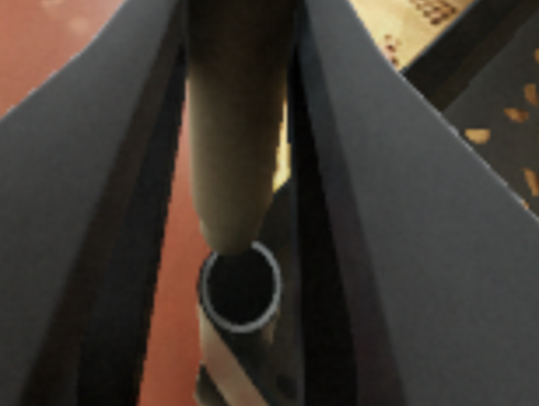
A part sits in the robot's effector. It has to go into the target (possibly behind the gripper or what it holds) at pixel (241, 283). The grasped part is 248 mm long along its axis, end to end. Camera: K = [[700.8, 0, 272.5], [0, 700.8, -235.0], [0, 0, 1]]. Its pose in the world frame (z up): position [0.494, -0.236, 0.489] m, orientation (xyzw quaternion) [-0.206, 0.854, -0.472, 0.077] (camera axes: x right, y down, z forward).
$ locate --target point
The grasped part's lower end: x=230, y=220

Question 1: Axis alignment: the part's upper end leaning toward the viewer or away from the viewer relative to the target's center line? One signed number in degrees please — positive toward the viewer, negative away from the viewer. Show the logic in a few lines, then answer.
If it were straight, the part would be seen about 24° from end-on
It's seen about 19° from end-on
Its upper end leans 24 - 19 = 5° toward the viewer, so its bottom points away from the viewer
=> 5
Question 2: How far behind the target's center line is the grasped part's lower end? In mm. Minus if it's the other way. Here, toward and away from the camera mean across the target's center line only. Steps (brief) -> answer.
Bottom at x=230, y=220, target at x=241, y=283
Gap along the axis ≈ 6.3 mm
Pushed straight in, it lands at x=229, y=234
Its miss has a component of 48.3 px away from the viewer
Scale that way ≈ 5.17 px/mm
Offset = 48.3 / 5.17 = 9.3 mm
=> 9.3
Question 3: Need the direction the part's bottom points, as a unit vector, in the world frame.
[0.03, -0.08, -1.00]
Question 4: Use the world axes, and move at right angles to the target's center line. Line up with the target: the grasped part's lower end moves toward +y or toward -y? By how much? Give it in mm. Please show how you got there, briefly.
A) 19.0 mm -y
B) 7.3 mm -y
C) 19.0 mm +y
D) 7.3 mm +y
Move to the right ≈ 3.3 mm, along [-0.92, -0.39, 0.00]
Move away from the viewer ≈ -9.3 mm, along [0.39, -0.92, 0.00]
y: 3.3 × -0.39 + -9.3 × -0.92 = 7.3 mm
=> D
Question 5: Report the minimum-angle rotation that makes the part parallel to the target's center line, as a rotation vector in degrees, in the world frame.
[5, 2, 0]
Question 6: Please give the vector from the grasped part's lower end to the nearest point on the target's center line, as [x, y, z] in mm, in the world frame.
[-6.7, 7.3, 0.0]
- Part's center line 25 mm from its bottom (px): x=233, y=172
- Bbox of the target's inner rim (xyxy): [208, 247, 273, 322]
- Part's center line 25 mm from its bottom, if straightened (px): x=234, y=160
